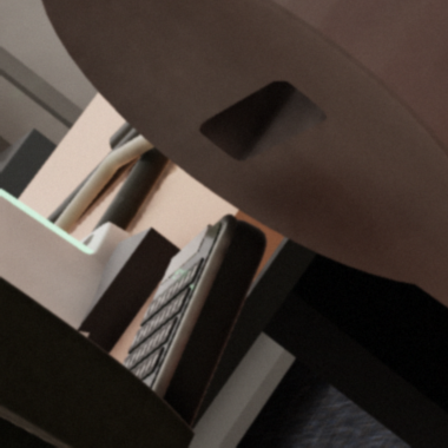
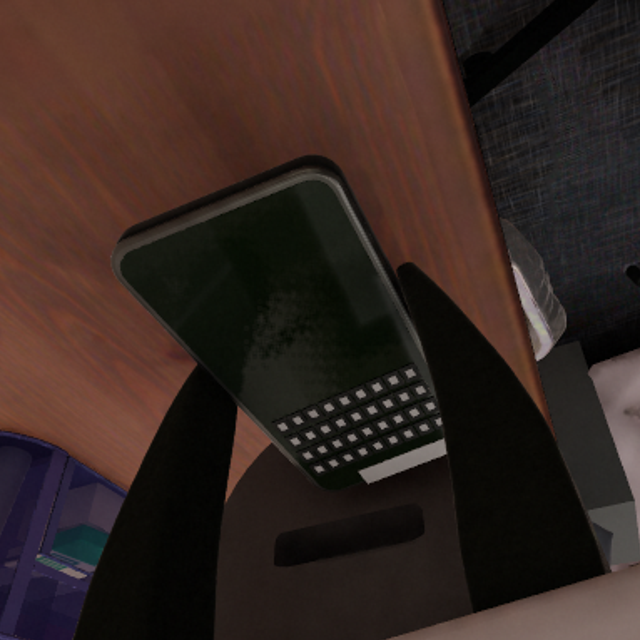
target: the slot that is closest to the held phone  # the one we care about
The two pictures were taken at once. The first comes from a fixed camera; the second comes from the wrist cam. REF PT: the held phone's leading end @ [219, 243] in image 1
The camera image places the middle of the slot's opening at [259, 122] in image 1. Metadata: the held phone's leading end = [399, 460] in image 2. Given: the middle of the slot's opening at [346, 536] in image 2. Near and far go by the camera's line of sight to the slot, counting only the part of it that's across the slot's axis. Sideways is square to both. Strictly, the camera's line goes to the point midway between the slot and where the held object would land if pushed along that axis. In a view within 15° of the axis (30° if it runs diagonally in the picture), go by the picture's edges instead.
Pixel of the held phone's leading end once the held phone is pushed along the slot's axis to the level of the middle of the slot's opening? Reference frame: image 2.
[417, 484]
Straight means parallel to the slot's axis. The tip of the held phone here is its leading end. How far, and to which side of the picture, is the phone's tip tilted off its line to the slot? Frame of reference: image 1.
11° to the left
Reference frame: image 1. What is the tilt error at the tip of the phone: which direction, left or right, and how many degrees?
Left, 11°
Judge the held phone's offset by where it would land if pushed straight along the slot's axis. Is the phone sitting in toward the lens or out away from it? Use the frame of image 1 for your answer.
out
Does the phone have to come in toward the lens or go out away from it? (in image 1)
in
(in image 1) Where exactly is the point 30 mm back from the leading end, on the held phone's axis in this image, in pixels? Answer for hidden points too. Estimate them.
[169, 360]
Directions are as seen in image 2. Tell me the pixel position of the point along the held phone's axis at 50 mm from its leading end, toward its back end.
[321, 358]
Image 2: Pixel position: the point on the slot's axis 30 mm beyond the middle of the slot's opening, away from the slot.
[307, 501]
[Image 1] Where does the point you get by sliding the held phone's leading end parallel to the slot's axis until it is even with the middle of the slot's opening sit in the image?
[263, 181]
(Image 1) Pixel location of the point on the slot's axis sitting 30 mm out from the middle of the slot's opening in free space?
[183, 229]
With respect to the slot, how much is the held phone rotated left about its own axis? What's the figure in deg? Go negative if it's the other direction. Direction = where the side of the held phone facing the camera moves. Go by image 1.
+6
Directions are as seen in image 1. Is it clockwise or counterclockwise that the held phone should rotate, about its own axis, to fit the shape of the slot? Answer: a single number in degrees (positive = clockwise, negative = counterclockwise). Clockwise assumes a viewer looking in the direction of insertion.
+6
